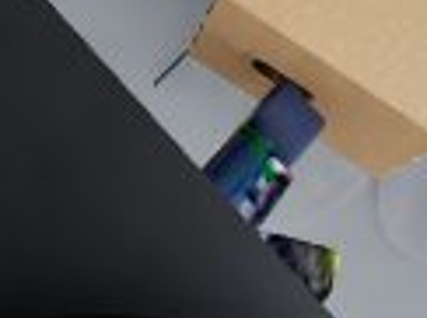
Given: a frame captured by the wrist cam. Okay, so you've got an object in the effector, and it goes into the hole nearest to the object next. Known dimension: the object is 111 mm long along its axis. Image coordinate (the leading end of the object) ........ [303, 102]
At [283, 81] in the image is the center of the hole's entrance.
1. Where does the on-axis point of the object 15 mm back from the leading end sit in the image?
[262, 147]
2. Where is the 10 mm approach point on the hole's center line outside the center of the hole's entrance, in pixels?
[260, 118]
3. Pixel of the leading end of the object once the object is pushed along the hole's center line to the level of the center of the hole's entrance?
[309, 93]
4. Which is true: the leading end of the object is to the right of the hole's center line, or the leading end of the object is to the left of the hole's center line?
right
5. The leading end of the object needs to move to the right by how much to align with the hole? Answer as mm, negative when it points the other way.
-6.1
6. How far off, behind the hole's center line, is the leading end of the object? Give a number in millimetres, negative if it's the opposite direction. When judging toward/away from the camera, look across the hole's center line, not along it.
-2.0
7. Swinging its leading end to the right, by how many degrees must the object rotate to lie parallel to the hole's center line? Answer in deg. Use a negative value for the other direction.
-9
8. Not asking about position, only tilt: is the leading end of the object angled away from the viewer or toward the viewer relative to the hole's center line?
away
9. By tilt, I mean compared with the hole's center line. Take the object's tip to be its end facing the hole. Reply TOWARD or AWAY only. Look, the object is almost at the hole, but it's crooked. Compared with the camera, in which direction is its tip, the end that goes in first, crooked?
AWAY
